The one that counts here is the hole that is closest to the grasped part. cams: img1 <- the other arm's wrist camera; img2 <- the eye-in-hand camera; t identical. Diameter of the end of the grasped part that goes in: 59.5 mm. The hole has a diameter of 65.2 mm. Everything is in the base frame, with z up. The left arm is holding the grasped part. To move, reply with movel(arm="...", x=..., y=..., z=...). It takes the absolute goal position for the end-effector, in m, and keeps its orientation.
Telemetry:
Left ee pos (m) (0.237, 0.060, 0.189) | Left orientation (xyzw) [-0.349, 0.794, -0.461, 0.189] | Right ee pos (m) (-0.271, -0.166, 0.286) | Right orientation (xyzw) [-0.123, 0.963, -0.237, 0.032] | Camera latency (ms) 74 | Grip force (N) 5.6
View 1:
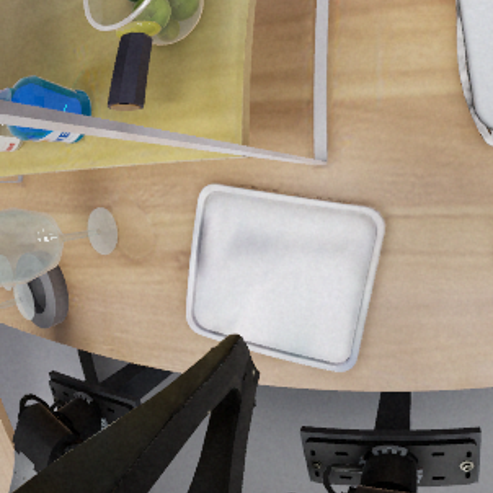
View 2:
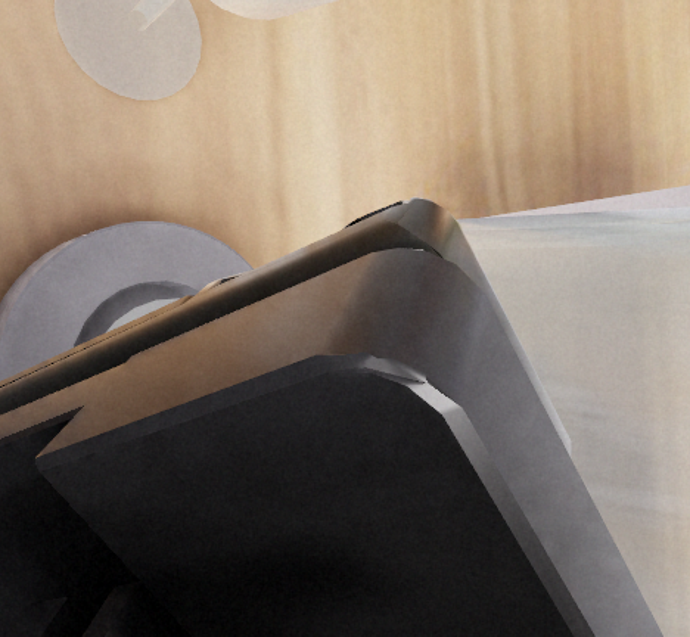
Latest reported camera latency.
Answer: 74 ms
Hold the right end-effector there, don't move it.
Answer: movel(arm="right", x=-0.271, y=-0.166, z=0.286)
